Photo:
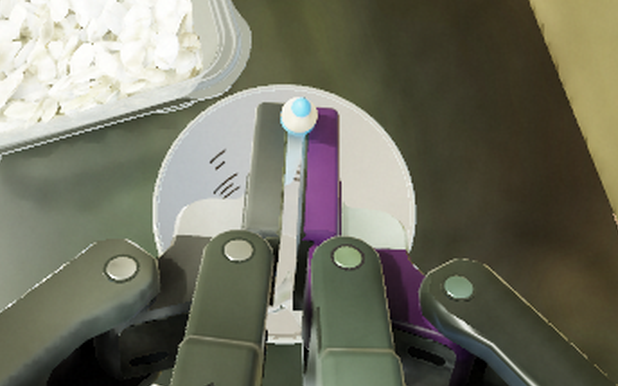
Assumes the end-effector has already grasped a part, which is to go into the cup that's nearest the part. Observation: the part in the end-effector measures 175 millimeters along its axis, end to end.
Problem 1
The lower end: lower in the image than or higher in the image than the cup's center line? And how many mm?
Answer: Higher, 10 mm
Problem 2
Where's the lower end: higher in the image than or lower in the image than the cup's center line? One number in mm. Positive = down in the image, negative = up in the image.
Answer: -10
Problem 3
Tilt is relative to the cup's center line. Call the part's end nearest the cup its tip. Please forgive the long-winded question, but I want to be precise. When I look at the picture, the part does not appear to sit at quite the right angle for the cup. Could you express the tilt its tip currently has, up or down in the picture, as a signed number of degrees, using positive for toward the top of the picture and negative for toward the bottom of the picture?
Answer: +12°
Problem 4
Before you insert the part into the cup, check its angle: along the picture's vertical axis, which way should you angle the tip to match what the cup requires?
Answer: Down
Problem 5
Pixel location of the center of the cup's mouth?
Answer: (285, 206)
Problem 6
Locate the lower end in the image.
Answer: (284, 176)
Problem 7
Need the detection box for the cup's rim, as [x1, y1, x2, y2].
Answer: [159, 89, 410, 336]
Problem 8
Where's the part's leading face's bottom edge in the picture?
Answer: (284, 185)
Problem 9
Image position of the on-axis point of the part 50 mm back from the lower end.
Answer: (287, 164)
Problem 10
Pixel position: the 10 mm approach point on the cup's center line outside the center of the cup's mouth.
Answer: (286, 200)
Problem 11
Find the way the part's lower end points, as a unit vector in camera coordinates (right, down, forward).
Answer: [-0.06, 0.16, 0.98]
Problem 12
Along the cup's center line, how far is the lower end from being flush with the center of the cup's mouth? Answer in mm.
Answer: Hard to tell from nearly end-on: roughly 0 to 19 mm. A look from the side would settle it.
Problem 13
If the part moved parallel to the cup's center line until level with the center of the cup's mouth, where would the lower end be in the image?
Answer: (283, 181)
